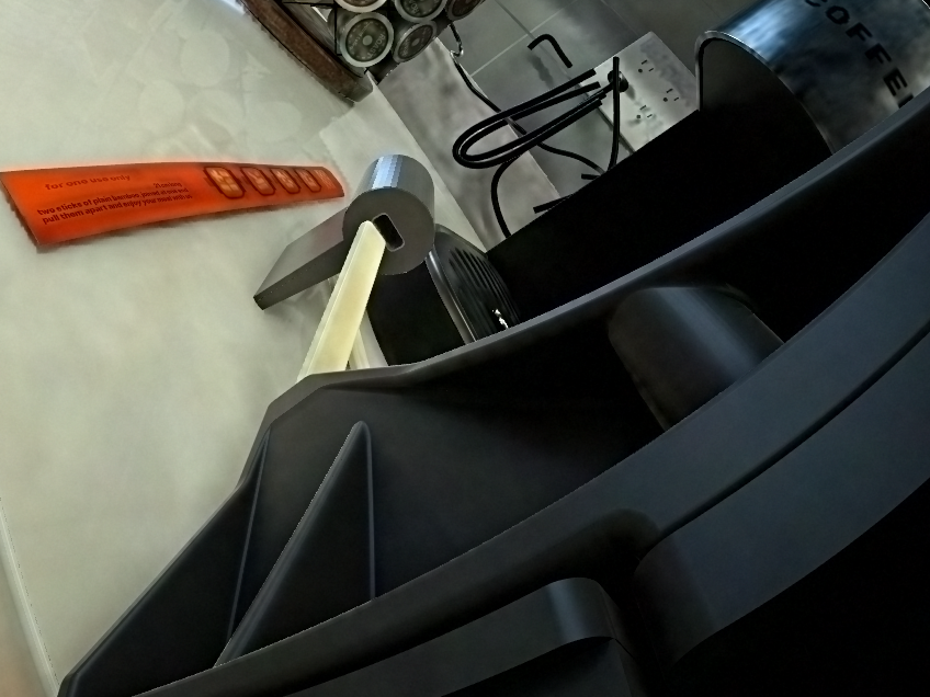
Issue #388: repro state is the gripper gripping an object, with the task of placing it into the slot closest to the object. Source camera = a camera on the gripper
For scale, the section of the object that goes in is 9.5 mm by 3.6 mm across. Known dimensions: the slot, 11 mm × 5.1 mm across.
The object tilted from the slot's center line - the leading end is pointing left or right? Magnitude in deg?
2.6 degrees right

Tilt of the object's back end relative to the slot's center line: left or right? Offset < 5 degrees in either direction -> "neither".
neither

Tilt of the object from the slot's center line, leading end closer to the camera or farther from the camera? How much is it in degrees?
15.2 degrees closer

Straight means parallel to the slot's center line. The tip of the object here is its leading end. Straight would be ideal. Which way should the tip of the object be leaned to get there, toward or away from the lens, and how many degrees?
Away from the lens, 15.2°

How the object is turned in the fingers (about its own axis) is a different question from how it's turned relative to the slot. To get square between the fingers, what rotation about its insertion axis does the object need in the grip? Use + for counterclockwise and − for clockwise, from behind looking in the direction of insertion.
6.1°

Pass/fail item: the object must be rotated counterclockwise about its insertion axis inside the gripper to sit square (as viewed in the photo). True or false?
True

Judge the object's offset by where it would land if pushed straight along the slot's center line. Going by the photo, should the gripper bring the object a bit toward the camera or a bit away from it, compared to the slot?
A bit away from the camera, 2.0 mm.

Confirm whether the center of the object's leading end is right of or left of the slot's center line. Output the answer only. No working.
Left

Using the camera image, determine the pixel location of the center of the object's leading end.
[374, 231]

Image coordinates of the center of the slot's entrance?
[388, 232]

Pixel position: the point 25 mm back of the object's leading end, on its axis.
[354, 284]

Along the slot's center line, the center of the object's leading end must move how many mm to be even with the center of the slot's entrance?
8.0 mm

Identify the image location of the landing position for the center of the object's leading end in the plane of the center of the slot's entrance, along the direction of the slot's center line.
[376, 222]

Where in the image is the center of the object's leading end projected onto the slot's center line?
[386, 241]

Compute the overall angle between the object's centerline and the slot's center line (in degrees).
15.4
